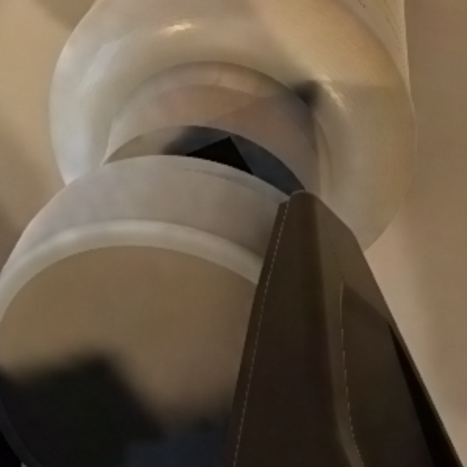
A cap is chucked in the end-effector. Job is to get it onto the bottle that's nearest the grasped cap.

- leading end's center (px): (185, 308)
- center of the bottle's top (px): (200, 228)
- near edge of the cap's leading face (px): (221, 163)
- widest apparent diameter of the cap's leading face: 354 px
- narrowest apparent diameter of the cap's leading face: 278 px
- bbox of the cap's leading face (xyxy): [21, 155, 363, 448]
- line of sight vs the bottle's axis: 35°
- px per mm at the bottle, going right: 7.7
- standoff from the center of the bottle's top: 24.1 mm
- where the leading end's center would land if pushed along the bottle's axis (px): (213, 191)
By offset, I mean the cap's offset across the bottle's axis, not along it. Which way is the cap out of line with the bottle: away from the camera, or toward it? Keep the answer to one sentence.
It is out of line toward the camera.
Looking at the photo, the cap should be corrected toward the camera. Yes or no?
No
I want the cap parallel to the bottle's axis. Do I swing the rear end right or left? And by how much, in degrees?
1° right
